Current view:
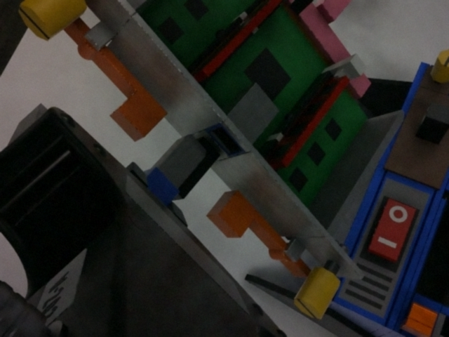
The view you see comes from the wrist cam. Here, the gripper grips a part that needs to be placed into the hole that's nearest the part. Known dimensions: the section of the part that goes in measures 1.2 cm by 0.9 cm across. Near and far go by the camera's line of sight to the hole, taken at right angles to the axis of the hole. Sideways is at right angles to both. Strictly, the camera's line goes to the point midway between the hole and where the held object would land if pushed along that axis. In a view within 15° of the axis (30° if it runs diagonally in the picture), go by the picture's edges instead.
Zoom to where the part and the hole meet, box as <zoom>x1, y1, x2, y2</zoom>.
<zoom>130, 70, 280, 220</zoom>
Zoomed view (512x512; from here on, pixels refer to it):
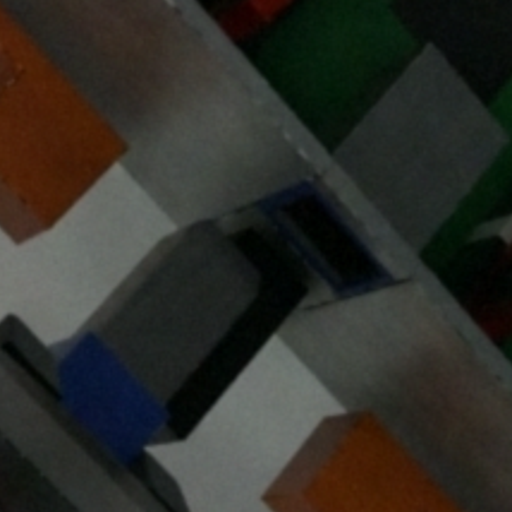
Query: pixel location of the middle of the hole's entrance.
(324, 242)
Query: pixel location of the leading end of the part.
(222, 251)
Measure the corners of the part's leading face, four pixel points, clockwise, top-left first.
(178, 225), (209, 211), (267, 277), (235, 288)
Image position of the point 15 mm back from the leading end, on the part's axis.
(150, 332)
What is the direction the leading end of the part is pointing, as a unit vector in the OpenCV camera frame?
[0.55, -0.68, 0.48]
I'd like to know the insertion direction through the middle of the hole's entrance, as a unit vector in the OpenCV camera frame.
[0.57, -0.69, 0.45]
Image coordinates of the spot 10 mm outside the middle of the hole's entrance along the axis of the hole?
(278, 296)
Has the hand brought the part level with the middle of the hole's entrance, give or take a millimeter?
No
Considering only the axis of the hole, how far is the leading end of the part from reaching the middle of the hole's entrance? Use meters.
0.009 m
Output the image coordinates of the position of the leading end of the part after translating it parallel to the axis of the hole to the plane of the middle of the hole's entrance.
(262, 206)
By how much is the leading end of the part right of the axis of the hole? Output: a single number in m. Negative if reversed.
-0.009
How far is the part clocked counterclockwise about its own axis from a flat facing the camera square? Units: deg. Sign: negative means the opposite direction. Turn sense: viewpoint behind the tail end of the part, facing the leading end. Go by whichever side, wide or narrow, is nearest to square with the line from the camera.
-14
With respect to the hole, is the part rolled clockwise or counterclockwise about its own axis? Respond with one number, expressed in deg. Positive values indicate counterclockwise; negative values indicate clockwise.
-1
